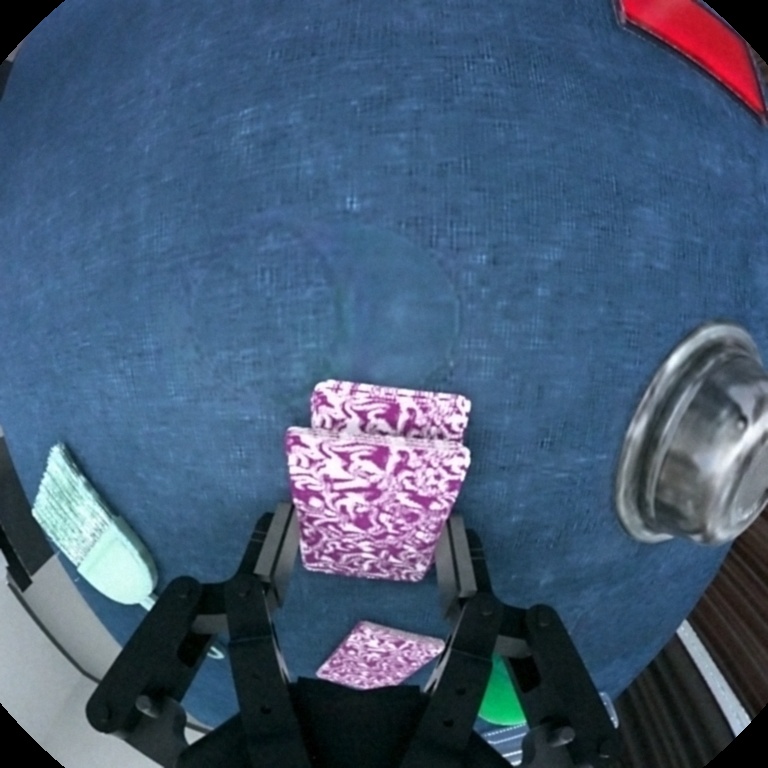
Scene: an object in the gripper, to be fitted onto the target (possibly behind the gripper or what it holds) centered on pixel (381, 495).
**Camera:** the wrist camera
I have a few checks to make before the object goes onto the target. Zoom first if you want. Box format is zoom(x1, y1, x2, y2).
zoom(230, 330, 610, 710)
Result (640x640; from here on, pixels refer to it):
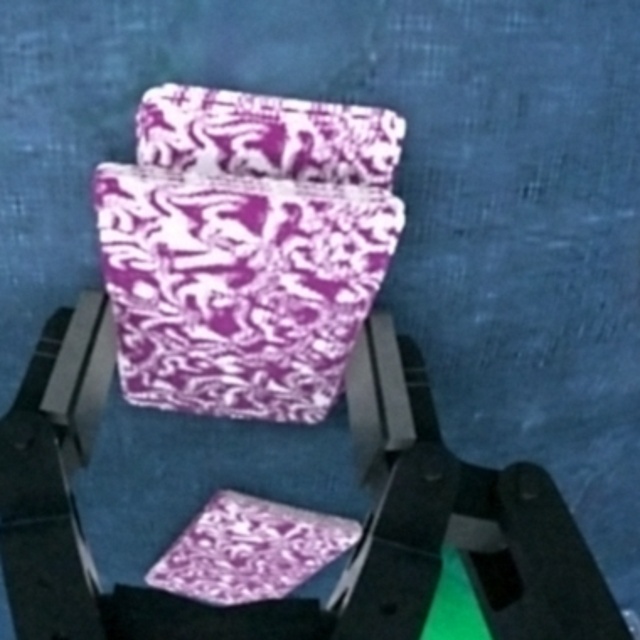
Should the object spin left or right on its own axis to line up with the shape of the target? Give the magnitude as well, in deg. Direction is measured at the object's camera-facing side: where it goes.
0°
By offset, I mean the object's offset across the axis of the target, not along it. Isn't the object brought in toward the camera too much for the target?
No
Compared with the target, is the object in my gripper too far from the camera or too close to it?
It's too far from the camera.
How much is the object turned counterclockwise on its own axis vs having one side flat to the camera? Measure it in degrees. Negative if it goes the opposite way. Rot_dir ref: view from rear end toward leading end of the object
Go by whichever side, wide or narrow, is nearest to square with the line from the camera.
1
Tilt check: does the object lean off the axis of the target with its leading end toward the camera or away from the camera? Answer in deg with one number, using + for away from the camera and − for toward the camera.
-15
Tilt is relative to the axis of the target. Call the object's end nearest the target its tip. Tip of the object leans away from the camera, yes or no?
No
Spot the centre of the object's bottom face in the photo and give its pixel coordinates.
[234, 316]
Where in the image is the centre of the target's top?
[255, 278]
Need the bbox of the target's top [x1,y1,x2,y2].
[144, 94, 401, 407]
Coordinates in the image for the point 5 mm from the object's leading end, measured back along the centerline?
[232, 333]
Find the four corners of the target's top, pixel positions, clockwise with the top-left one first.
[144, 94], [401, 118], [339, 407], [145, 388]
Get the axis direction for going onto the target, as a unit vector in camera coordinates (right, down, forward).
[0.04, -0.28, 0.96]
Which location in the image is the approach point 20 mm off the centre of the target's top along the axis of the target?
[251, 328]
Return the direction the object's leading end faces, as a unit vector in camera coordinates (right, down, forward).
[0.05, -0.51, 0.86]
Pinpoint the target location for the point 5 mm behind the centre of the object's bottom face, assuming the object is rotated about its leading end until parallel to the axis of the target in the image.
[232, 329]
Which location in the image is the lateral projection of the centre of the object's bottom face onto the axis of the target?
[253, 305]
